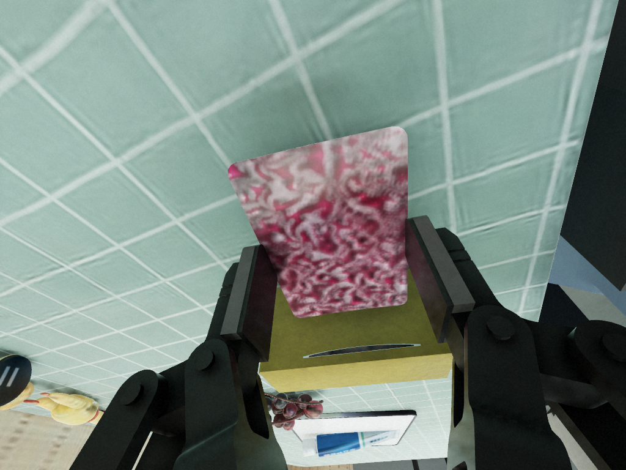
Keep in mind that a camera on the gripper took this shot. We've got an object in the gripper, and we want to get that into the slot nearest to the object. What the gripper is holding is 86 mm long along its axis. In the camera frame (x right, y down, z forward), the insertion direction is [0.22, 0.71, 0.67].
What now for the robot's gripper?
Tilt the object's back end 4.2° to the near side, pivoting on its leading end. Move the object 8 mm to the near side. Then guide it straight in.

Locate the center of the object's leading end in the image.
(349, 311)

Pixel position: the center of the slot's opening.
(359, 349)

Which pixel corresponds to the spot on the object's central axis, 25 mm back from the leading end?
(342, 278)

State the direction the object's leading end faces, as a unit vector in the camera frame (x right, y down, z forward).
[0.22, 0.76, 0.61]

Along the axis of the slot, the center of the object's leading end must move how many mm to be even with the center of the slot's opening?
28 mm

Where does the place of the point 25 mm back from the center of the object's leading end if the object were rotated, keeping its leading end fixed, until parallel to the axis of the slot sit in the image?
(342, 282)

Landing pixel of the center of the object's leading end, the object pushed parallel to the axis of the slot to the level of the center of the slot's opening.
(355, 336)

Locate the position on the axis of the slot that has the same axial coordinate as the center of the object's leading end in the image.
(354, 324)

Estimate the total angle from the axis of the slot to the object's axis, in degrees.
4.2

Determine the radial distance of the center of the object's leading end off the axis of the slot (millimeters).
8
